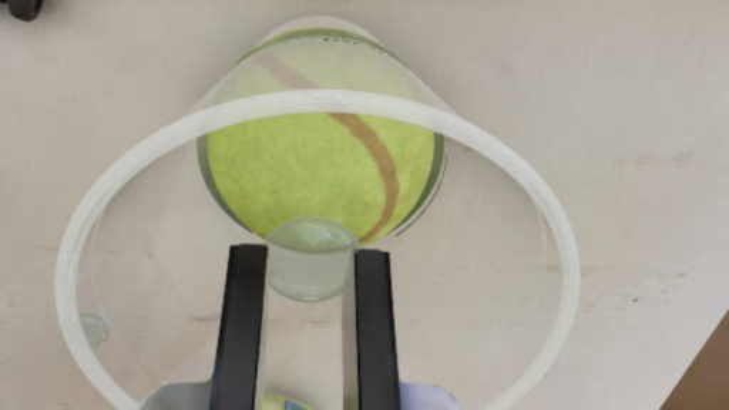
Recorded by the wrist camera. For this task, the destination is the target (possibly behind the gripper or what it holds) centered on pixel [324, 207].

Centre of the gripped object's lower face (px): [311, 251]
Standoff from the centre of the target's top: 22.3 mm
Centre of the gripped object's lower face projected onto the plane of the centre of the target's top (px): [311, 191]
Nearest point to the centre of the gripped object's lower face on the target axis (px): [326, 268]
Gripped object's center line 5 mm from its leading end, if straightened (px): [311, 267]
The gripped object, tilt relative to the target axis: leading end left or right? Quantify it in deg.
0°
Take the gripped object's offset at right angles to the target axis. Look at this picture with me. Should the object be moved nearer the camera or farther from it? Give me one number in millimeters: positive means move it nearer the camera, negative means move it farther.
-4.7 mm
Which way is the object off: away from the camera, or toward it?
toward
